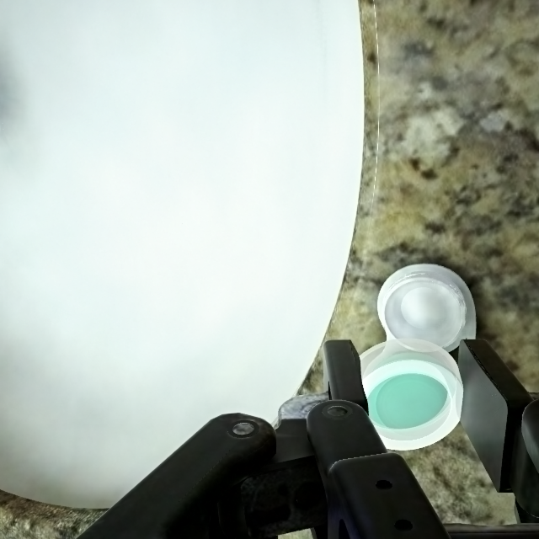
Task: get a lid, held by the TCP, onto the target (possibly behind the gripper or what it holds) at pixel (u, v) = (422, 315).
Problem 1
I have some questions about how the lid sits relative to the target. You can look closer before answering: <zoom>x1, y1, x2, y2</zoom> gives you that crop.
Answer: <zoom>299, 240, 539, 480</zoom>
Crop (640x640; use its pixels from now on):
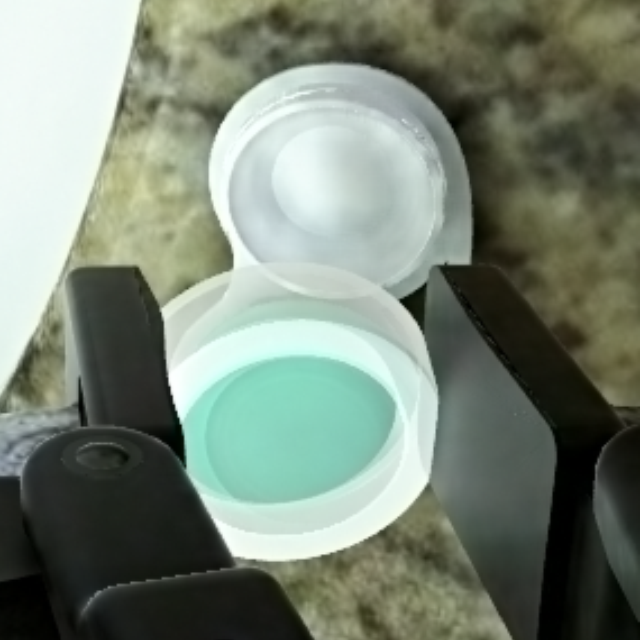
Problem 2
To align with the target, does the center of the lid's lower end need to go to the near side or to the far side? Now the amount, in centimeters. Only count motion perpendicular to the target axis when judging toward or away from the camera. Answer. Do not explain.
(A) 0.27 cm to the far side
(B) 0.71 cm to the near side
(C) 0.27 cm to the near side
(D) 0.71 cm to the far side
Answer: C
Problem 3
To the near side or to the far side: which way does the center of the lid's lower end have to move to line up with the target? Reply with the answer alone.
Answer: Near side
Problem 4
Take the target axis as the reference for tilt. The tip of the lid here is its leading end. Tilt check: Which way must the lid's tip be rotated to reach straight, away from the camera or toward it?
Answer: The tip must be rotated 5° away from the camera.
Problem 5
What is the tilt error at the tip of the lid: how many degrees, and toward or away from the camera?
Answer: 5° toward the camera
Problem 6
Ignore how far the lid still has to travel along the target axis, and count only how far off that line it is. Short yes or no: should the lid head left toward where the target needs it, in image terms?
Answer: No
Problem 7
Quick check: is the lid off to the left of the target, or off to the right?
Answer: It's off to the left.
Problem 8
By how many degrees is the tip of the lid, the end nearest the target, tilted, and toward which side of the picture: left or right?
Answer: 17° to the left
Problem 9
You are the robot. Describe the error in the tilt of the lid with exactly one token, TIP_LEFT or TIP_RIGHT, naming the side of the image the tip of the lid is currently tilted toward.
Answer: TIP_LEFT
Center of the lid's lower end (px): [273, 391]
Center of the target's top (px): [330, 201]
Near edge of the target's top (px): [351, 100]
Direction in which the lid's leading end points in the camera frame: [0.01, -0.46, 0.89]
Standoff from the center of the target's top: 4.23 cm
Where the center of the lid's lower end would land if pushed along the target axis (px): [311, 218]
